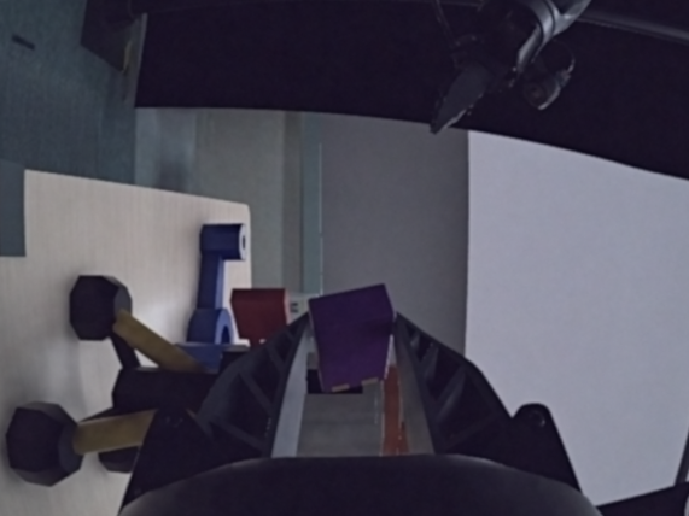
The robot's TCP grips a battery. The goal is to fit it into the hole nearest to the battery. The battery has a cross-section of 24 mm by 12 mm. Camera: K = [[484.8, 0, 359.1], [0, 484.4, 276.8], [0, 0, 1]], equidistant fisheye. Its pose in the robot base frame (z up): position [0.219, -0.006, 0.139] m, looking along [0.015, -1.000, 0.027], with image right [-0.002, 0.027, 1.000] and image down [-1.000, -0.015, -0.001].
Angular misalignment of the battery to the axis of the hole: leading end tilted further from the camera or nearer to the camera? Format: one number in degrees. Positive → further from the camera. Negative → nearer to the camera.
12.5
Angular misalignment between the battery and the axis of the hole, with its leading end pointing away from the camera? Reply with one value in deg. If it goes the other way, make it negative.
12.5
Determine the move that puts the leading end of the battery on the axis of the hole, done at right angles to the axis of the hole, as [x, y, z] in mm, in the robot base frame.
[8.1, -8.4, -7.6]
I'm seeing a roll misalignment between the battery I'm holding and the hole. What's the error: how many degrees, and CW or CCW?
13.2° CCW
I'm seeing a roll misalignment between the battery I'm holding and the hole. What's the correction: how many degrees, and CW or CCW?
13.2° CW
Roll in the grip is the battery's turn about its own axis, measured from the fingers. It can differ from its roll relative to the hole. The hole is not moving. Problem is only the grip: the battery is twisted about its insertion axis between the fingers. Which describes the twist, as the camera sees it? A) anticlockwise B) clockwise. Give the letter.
A
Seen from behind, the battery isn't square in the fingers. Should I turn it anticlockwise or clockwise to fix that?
clockwise
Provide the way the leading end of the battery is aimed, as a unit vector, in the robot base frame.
[-0.56, -0.83, 0.01]
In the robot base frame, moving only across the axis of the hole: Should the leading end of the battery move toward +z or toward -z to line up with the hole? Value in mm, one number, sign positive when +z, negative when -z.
-7.6
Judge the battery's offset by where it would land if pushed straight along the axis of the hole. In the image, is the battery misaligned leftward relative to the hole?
No
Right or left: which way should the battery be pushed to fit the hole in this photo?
It should be pushed to the left.
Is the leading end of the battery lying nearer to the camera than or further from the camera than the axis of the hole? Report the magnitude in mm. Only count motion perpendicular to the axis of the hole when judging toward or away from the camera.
nearer, 11.8 mm
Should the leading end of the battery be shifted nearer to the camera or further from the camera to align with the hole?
further
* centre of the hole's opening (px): (332, 381)
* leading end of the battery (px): (351, 373)
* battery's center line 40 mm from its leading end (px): (351, 321)
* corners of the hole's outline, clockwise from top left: (304, 368), (362, 368), (363, 394), (302, 394)
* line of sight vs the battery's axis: 23.2°
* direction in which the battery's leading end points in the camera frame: [-0.01, 0.57, 0.82]
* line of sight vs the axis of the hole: 34.8°
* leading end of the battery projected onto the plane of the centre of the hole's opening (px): (351, 404)
